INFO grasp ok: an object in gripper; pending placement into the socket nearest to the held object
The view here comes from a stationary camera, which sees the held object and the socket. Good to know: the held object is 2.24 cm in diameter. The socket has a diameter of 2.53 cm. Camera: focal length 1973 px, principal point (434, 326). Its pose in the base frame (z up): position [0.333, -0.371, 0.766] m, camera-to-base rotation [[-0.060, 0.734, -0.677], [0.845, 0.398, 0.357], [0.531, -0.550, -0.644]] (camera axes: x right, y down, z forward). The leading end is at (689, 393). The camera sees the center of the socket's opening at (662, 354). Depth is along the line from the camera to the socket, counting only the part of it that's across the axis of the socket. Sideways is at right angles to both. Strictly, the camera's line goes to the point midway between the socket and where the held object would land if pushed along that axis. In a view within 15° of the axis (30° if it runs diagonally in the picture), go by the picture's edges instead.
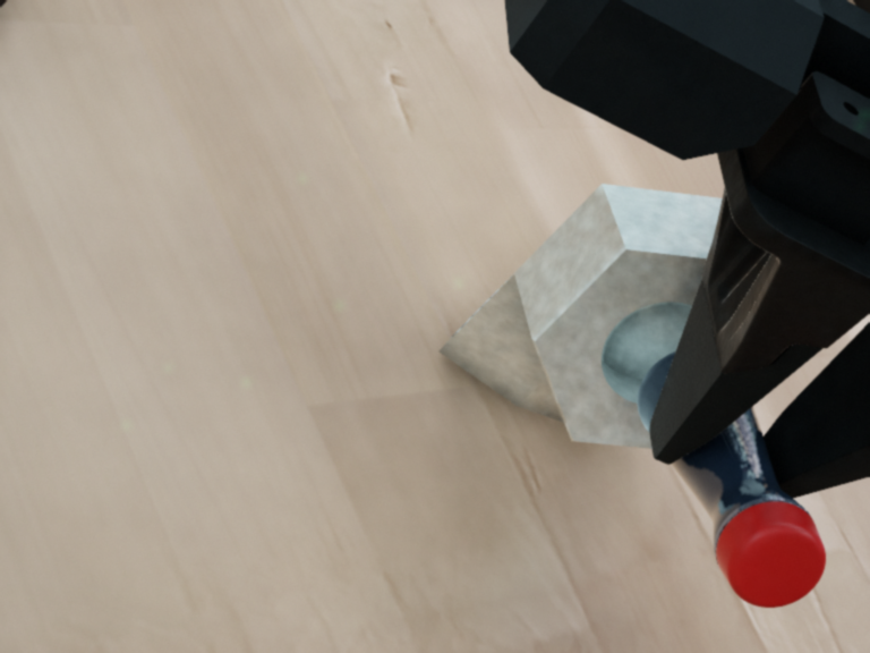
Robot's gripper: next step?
Tilt the object's tail end 3° left and 4° away from the camera, pivoting on its leading end. Shift the object 2.4 mm left and 7.4 mm toward the camera. Then push it straight in.

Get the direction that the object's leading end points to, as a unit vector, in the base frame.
[-0.92, 0.01, -0.38]

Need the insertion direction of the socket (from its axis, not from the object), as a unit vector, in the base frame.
[-0.95, 0.00, -0.30]

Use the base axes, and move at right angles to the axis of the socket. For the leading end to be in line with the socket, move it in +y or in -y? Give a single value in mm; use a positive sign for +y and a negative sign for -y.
-7.3

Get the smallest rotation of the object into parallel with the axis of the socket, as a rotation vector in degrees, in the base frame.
[0, 5, 1]

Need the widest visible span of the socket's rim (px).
124 px

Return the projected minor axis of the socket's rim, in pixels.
100 px

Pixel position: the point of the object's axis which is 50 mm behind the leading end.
(758, 529)

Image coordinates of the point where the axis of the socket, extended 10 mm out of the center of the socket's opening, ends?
(672, 381)

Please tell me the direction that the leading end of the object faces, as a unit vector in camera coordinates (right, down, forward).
[-0.14, -0.46, 0.88]

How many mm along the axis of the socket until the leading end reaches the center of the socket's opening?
5.8 mm

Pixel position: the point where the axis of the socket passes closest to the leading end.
(668, 370)

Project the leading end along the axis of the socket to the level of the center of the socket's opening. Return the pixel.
(683, 378)

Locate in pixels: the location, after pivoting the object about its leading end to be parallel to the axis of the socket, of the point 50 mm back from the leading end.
(748, 547)
